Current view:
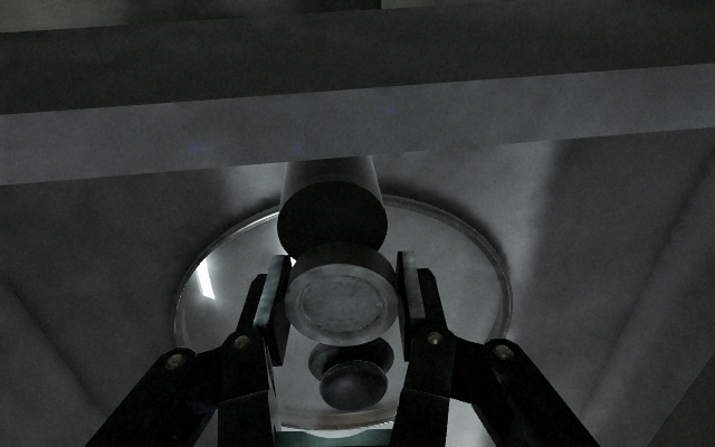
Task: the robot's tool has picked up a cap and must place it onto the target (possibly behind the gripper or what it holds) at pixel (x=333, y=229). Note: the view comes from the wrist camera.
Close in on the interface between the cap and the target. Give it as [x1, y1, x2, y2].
[200, 130, 450, 380]
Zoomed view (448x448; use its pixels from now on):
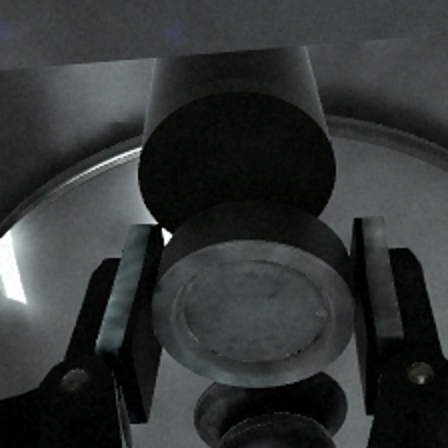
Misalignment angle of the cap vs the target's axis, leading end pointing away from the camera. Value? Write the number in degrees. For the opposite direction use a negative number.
0
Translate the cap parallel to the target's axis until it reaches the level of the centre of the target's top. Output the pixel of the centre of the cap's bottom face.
(254, 251)
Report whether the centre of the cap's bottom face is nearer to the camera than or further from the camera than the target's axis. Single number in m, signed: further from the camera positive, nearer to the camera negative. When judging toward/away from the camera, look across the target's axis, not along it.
0.020
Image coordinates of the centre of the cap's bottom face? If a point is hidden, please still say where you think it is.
(256, 276)
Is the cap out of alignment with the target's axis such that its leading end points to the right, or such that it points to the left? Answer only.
Right
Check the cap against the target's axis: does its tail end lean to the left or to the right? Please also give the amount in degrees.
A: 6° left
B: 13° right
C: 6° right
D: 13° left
A
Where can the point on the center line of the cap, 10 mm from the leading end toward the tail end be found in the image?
(254, 310)
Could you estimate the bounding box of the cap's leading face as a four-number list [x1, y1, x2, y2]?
[160, 200, 351, 341]
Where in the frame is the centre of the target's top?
(238, 178)
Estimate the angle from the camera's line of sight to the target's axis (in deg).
35°
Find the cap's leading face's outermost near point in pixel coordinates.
(250, 200)
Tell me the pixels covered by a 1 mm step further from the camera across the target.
4.0
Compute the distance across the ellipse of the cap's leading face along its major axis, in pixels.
192 px
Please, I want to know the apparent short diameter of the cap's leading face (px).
141 px
